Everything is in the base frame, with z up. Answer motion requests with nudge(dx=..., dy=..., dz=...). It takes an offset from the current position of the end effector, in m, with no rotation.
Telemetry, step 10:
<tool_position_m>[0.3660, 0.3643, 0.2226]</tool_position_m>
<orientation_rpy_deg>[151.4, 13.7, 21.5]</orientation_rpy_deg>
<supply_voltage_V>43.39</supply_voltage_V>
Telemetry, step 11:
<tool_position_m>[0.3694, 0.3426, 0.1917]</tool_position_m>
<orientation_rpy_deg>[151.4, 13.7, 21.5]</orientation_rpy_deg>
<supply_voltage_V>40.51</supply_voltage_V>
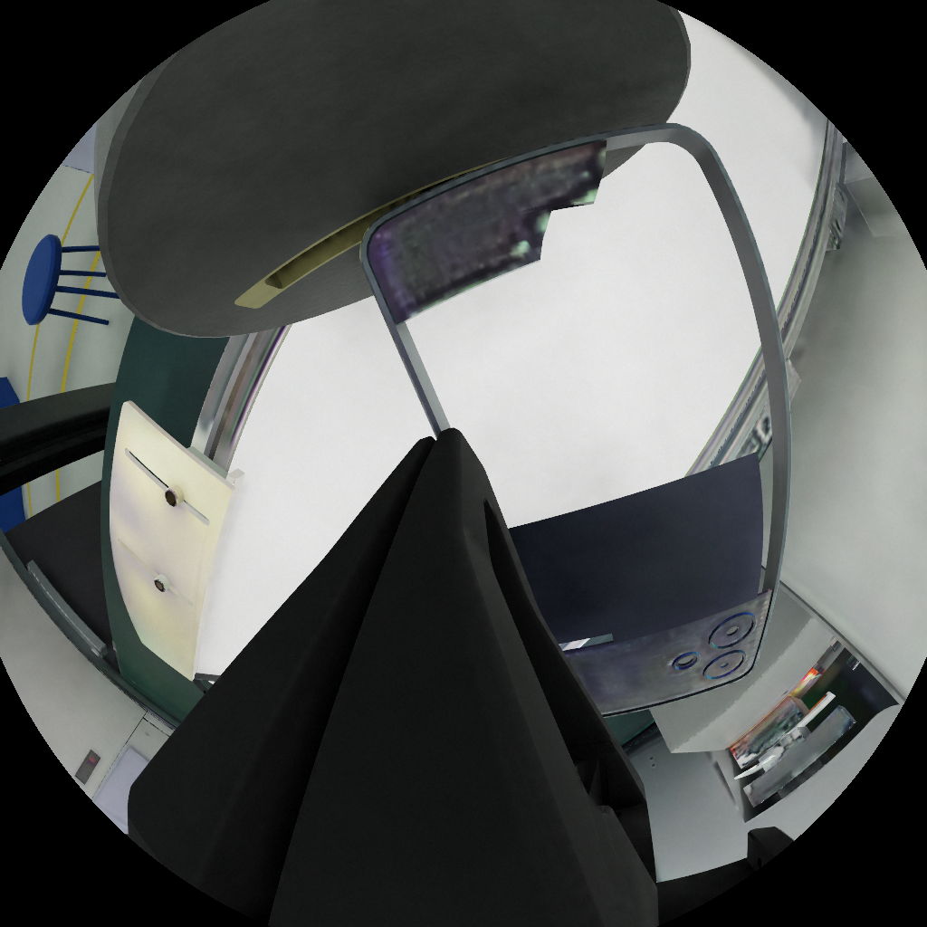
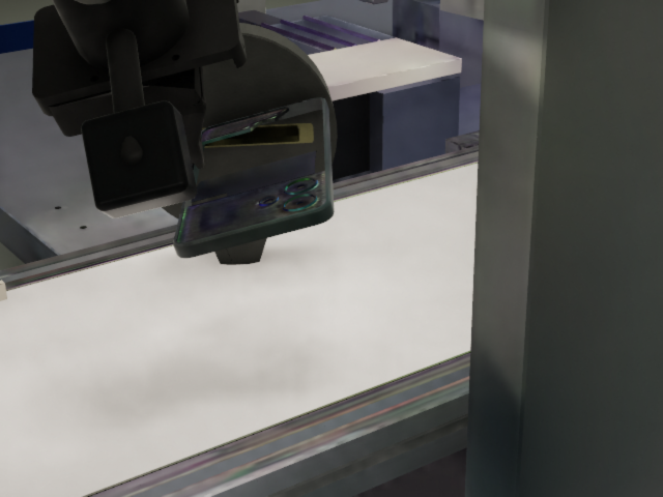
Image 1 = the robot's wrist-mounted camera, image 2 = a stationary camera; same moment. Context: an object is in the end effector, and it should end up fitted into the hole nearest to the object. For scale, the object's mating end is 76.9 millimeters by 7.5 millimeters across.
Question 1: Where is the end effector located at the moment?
[0.3694, 0.3426, 0.1917]
